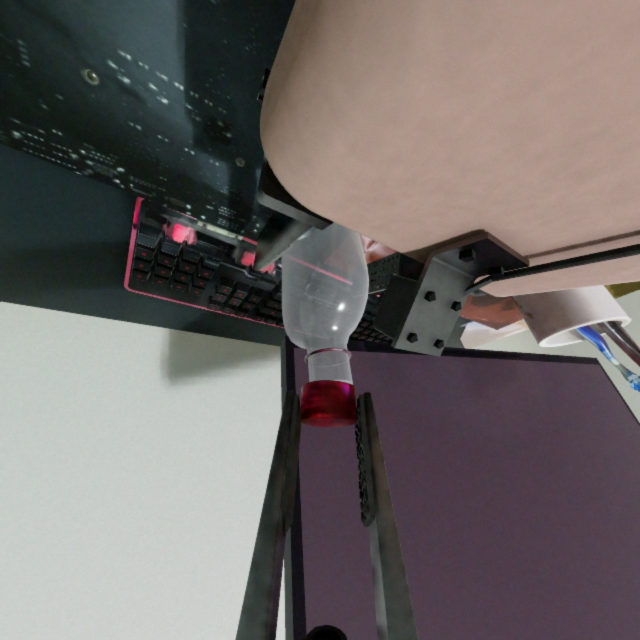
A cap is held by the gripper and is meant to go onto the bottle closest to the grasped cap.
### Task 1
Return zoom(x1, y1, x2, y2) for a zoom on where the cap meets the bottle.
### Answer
zoom(290, 350, 390, 450)
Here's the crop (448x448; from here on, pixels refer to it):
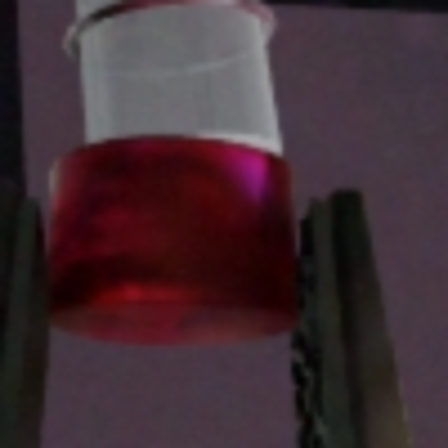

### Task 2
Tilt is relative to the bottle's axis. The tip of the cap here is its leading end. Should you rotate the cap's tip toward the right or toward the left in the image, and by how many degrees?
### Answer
Toward the left, 6°

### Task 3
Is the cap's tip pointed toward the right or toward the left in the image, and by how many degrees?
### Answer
Toward the right, 6°

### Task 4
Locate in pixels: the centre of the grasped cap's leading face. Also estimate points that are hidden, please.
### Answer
[170, 173]

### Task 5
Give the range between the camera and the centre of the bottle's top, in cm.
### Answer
15.1 cm

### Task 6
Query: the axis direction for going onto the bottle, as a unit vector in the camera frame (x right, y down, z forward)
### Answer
[-0.09, -0.87, 0.49]

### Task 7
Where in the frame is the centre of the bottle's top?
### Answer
[185, 162]

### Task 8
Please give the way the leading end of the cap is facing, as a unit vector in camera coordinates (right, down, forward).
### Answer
[0.01, -0.85, 0.52]

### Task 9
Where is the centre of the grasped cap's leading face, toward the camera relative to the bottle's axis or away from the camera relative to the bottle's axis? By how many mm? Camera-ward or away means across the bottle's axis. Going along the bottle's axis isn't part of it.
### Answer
Unclear from this view: probably between 9 mm toward and 1 mm away. I'd look again from closer, or from another side.

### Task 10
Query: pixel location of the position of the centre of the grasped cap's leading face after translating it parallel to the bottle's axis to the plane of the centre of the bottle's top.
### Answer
[168, 152]

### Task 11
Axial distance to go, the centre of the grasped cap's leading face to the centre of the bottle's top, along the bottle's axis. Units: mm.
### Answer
3 mm

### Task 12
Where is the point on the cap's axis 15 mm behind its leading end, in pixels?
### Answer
[171, 301]

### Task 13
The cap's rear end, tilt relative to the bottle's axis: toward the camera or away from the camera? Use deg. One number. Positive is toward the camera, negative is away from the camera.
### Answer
2
